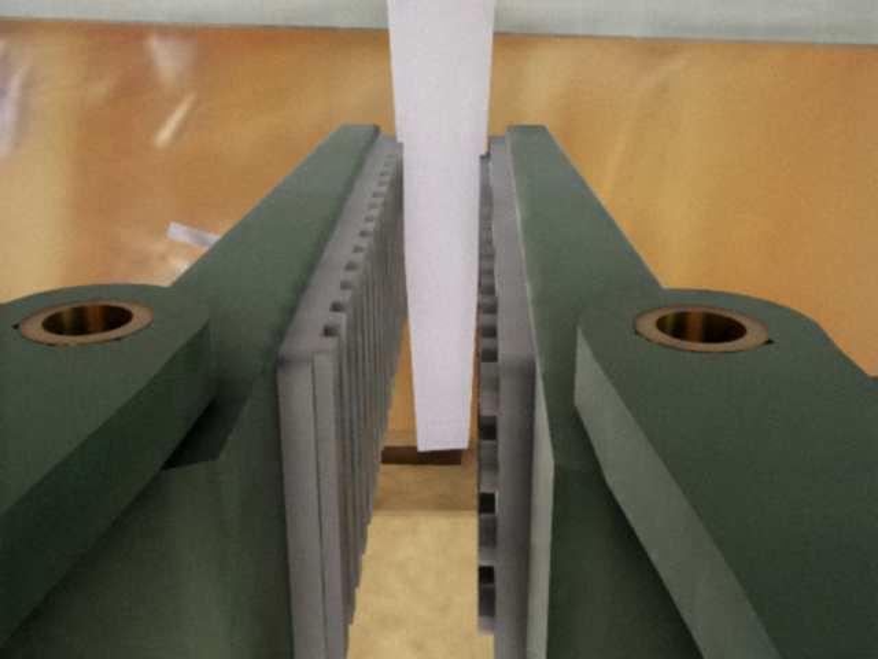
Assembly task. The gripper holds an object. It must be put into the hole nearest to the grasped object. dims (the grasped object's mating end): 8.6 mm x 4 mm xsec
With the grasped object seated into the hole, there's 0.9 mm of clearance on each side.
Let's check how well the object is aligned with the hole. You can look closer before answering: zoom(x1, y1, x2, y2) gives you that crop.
zoom(270, 190, 560, 480)
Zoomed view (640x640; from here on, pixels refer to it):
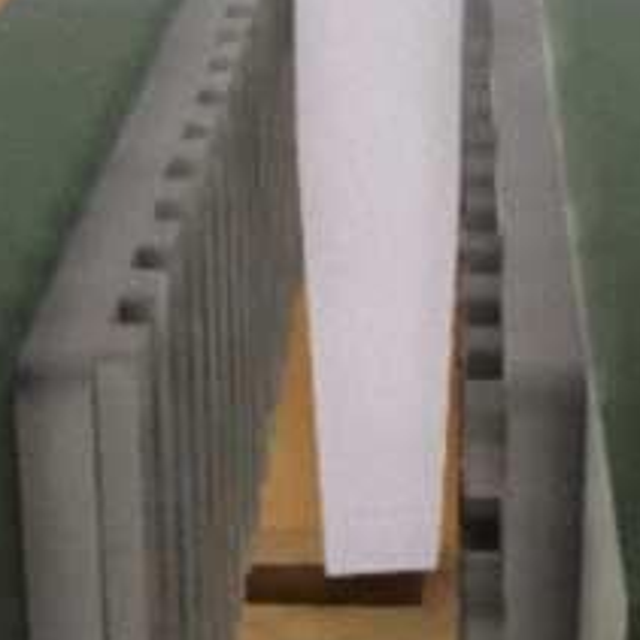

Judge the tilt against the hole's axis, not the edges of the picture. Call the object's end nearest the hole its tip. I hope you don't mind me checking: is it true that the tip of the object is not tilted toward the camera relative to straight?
Yes

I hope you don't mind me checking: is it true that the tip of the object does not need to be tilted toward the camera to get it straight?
No

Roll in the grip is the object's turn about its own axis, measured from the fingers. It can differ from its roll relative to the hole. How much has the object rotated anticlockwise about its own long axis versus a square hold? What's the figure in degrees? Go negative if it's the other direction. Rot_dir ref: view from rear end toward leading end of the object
-1

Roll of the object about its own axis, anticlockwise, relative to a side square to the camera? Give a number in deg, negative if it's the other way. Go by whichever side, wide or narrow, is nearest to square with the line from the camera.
-3

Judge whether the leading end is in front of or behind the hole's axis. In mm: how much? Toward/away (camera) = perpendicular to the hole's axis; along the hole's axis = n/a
behind, 2 mm

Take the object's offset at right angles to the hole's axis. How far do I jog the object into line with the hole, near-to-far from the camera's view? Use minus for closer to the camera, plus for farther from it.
-2 mm

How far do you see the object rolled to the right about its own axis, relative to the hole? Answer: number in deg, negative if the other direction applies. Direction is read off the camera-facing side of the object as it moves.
-1

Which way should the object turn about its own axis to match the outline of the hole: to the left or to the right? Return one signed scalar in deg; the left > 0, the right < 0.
-1
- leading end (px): [383, 561]
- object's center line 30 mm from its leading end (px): [376, 53]
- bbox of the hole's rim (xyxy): [232, 564, 424, 606]
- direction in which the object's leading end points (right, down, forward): [0.01, 0.94, 0.35]
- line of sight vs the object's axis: 63°

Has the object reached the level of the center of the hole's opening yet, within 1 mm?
yes
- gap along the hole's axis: 0 mm
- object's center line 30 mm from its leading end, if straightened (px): [376, 44]
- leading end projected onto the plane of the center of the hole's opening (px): [383, 569]
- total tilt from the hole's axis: 4°
